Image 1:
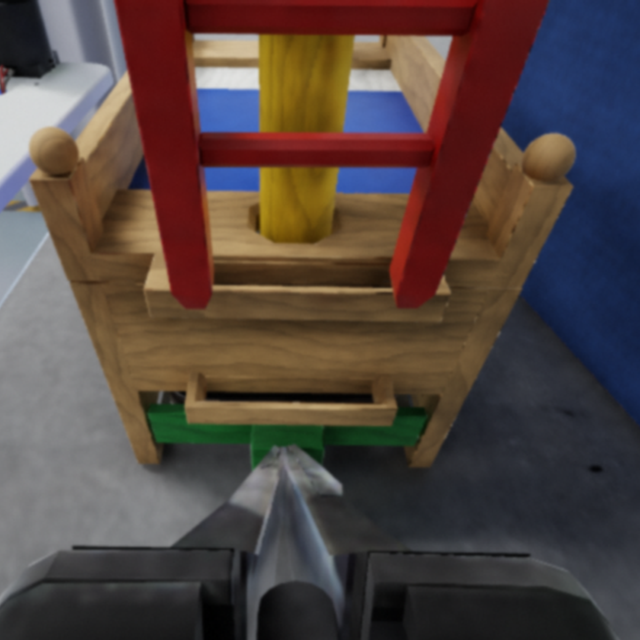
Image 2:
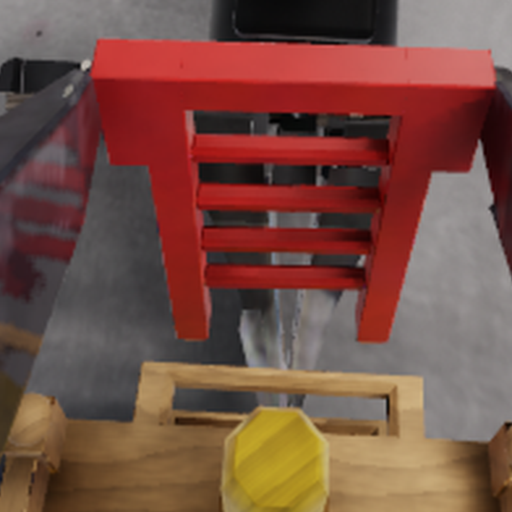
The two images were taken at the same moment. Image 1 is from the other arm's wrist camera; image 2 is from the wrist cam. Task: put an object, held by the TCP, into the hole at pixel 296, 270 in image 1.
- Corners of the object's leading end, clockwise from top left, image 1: [184, 294], [415, 293], [420, 311], [182, 311]
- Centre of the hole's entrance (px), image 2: [280, 404]
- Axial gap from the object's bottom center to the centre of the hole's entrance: 2.8 mm
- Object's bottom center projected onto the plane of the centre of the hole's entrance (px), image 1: [300, 313]
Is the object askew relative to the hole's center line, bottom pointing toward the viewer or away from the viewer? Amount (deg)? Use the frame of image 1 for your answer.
Away, 3°
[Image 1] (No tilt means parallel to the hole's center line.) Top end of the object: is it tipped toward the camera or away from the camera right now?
toward
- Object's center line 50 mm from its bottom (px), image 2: [287, 227]
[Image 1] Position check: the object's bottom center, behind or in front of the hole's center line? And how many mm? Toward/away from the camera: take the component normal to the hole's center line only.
In front, 13.6 mm
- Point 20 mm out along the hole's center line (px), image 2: [282, 376]
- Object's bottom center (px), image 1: [301, 302]
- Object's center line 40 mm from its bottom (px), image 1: [323, 61]
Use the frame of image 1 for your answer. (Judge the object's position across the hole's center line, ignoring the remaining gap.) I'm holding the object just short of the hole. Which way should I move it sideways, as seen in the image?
Left.
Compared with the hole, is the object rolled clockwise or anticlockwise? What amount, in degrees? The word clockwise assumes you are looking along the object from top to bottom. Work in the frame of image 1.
Anticlockwise, 2°
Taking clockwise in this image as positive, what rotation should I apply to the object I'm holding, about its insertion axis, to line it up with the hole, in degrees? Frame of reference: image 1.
+2°
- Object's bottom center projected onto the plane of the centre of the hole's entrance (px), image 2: [282, 336]
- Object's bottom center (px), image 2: [282, 332]
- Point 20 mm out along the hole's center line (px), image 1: [301, 179]
